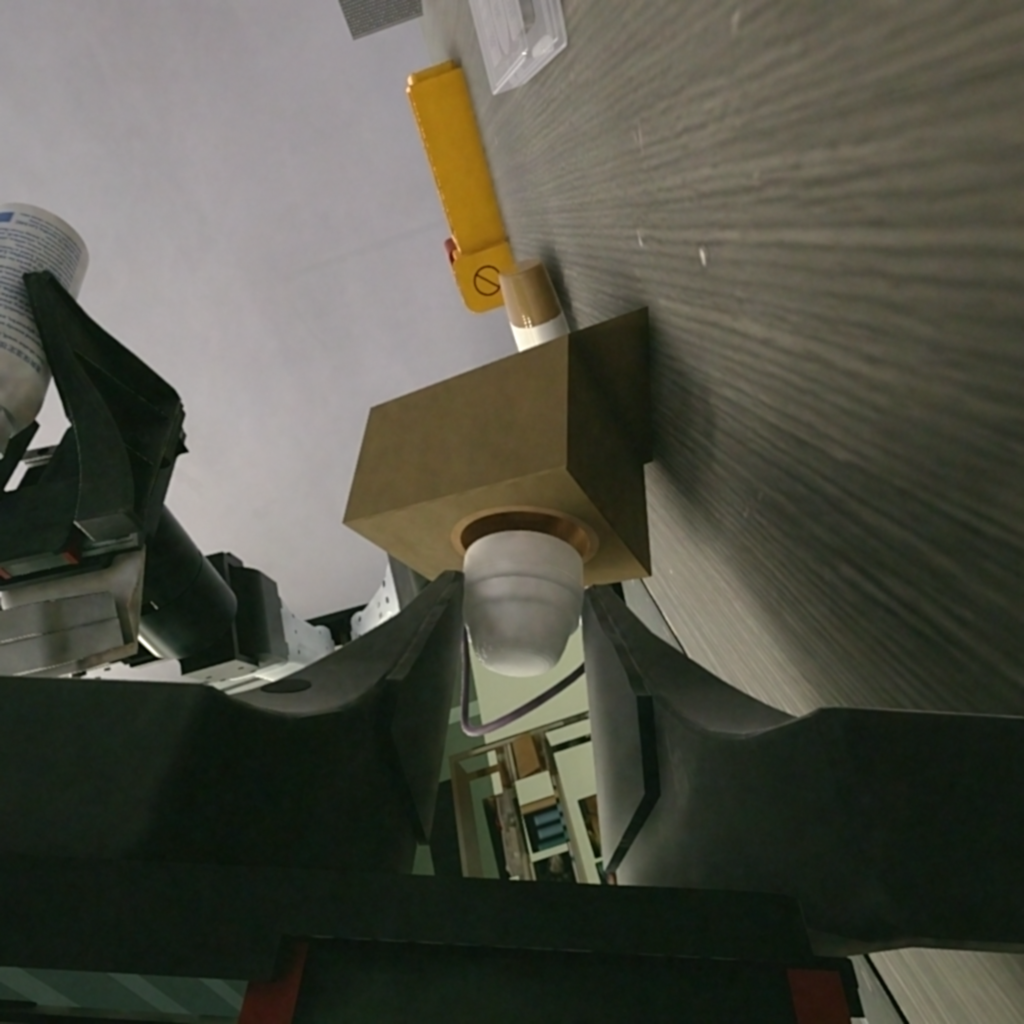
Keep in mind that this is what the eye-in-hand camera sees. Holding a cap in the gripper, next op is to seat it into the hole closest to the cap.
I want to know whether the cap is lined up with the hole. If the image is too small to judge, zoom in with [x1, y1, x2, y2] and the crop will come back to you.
[440, 430, 720, 710]
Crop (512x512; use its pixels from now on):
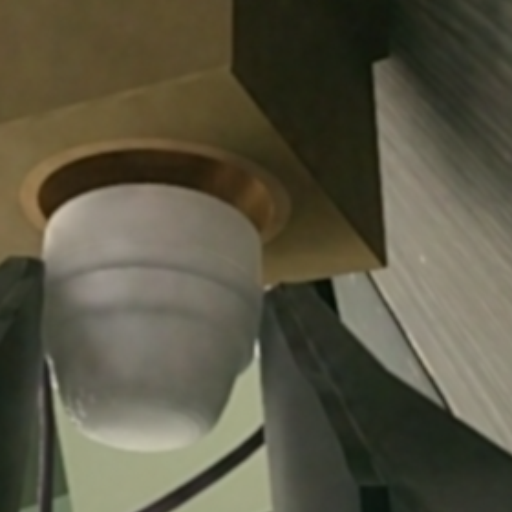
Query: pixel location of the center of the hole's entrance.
(154, 208)
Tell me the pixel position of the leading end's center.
(152, 245)
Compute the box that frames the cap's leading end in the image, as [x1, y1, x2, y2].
[46, 182, 261, 298]
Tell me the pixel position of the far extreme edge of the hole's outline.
(152, 257)
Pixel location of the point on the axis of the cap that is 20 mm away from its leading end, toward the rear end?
(145, 362)
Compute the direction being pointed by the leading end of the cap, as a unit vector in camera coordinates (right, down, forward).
[0.07, -0.79, 0.60]
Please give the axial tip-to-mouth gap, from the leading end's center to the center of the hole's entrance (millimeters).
4.6
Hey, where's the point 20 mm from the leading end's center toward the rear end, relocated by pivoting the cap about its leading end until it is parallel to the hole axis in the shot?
(146, 368)
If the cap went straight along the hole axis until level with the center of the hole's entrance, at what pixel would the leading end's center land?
(154, 218)
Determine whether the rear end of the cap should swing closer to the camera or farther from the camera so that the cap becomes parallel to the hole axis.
farther
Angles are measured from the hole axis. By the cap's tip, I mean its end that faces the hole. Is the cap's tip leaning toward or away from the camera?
It's leaning away from the camera.
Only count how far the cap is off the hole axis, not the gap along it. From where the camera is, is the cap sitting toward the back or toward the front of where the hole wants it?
back
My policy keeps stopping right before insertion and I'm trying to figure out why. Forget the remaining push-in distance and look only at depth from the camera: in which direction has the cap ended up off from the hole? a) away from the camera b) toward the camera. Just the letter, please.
a
